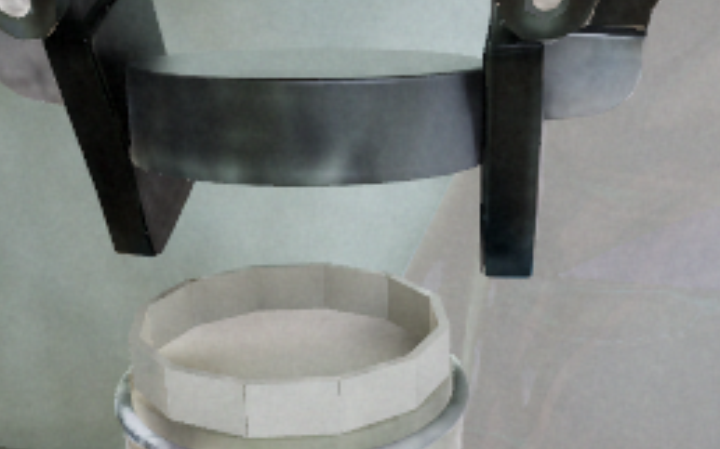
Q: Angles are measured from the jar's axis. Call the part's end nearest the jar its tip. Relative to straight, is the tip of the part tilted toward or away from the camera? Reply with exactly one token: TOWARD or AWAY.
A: TOWARD
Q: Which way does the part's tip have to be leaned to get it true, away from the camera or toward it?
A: Away
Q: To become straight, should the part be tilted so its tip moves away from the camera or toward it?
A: It should be tilted so its tip moves away from the camera.
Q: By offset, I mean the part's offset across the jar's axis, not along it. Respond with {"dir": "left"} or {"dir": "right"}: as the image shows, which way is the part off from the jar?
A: {"dir": "right"}
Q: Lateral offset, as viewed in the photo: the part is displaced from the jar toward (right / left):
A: Right
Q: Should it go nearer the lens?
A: Yes
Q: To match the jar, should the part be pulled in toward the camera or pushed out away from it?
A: Pulled in
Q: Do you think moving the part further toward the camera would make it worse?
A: No
